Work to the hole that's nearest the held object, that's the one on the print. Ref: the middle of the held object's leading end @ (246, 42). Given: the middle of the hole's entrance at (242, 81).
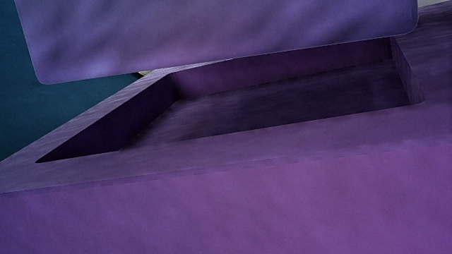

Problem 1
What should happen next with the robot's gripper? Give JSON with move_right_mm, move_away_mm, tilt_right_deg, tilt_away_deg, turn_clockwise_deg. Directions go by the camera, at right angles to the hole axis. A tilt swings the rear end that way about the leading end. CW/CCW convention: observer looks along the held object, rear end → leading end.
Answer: {"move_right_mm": -3.5, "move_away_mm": -2.9, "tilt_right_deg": -5, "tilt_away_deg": -3, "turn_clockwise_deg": -1}
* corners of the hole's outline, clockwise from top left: (30, 164), (169, 73), (387, 24), (428, 102)
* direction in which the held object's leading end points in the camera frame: [0.17, 0.95, 0.26]
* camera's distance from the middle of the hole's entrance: 10.4 cm
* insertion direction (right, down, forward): [0.26, 0.91, 0.31]
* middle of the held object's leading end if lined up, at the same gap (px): (233, 48)
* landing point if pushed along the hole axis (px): (254, 75)
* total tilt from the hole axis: 6°
